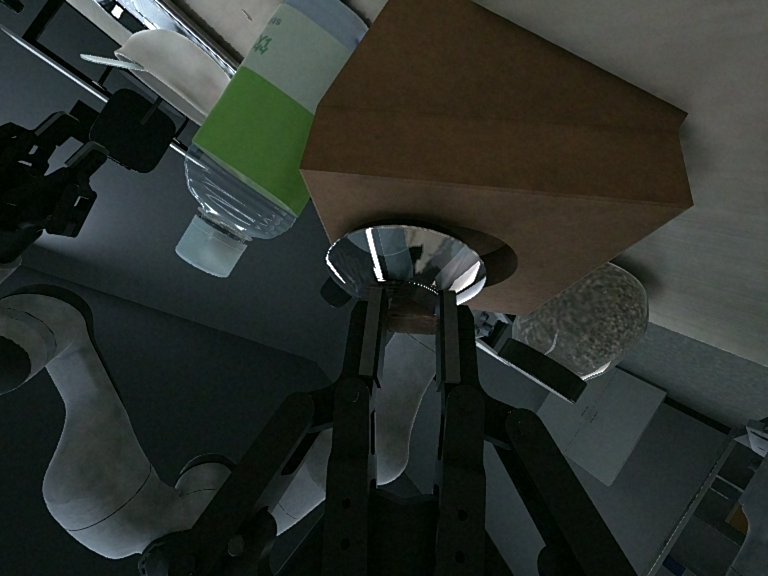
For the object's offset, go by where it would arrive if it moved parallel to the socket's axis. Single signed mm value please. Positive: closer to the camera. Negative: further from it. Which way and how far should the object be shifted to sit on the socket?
-9.0
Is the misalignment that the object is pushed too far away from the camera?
No
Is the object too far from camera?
No
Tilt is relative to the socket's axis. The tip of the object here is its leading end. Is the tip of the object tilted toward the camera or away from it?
away
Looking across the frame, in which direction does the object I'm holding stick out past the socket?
To the left.
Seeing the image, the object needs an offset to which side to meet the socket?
The right
